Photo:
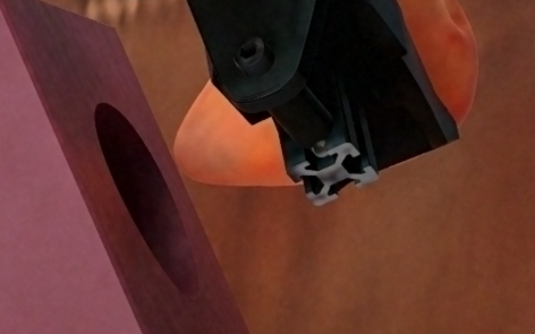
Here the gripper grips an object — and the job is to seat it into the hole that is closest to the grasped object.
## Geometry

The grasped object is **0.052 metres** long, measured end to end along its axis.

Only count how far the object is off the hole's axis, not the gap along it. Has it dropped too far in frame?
No

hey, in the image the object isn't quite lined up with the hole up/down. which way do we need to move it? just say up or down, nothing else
down

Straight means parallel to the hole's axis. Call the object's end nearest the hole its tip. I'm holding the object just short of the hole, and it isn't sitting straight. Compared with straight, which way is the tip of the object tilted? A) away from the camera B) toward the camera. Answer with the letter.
A

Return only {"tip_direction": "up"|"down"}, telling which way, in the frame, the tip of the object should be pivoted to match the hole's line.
{"tip_direction": "up"}

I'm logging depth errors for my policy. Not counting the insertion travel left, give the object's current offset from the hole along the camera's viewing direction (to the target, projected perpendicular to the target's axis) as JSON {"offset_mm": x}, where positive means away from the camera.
{"offset_mm": 2.0}
